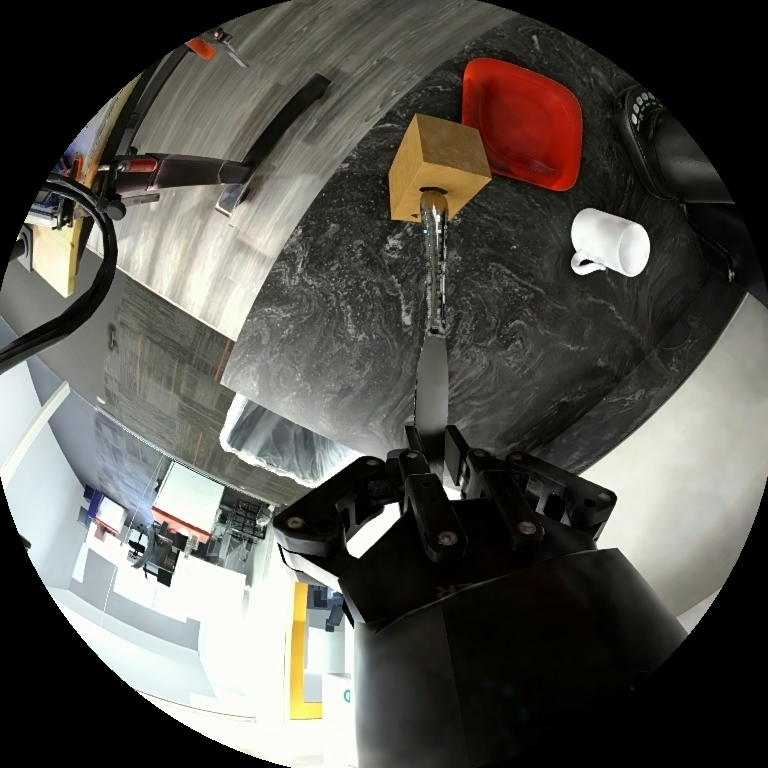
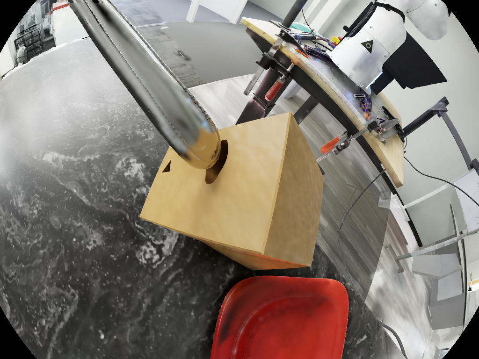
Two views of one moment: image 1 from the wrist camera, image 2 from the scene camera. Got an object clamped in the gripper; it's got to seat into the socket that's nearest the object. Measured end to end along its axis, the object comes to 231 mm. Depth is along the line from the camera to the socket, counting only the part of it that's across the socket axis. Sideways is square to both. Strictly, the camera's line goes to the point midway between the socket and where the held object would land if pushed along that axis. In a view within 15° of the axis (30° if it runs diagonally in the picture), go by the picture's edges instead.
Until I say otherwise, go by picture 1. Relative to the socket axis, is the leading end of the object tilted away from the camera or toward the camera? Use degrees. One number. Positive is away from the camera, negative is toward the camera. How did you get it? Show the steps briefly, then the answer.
Leading end at (433, 191)
50 mm back along its center line: (435, 242)
If it were straight, that would be at (439, 247)
The difference has a component of 4.2 px toward the camera
At about 0.55 px/mm, that's 4.2 / 0.55 = 7.6 mm
Its back end leans asin(7.6 / 50) = 9° that way, so its leading end points away from the camera
Answer: 9
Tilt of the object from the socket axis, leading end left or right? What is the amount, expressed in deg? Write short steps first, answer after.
Leading end at (433, 191)
50 mm back along its center line: (435, 242)
If it were straight, that would be at (439, 247)
The difference has a component of 3.8 px left
At about 1.42 px/mm, that's 3.8 / 1.42 = 2.7 mm
Its back end leans asin(2.7 / 50) = 3° that way, so its leading end points right
Answer: right, 3 deg
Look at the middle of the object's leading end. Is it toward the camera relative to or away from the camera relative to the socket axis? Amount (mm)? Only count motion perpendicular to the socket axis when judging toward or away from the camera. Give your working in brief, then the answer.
Picture 1: leading end at (433, 191), socket at (433, 190)
Picture 2: leading end at (215, 159), socket at (216, 160)
Let g be the gap along the axis, d the offset away from picture 1's camera, and s the offset to the right in picture 1
s ≈ -0.1 mm
In picture 1 it looks 0.6 mm out along the axis: 0.82 g + 0.57 d = 0.6
In picture 2 it looks -0.1 mm across the axis (down is positive): 0.84 d + 0.54 s = -0.1
Solving: g = 0.8 mm, d = -0.1 mm
Answer: toward, 0.1 mm
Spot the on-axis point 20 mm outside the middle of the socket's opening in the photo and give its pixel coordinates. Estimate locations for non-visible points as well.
(436, 211)
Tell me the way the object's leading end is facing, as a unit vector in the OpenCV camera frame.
[0.05, -1.00, 0.05]
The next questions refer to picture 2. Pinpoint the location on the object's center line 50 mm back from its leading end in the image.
(137, 63)
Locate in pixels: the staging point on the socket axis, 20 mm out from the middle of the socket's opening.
(183, 133)
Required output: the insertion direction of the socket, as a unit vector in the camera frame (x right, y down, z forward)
[0.56, 0.45, 0.69]
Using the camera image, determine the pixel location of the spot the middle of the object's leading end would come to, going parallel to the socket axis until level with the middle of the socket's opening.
(216, 160)
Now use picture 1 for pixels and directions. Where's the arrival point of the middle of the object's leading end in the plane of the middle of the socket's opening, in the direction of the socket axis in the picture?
(433, 190)
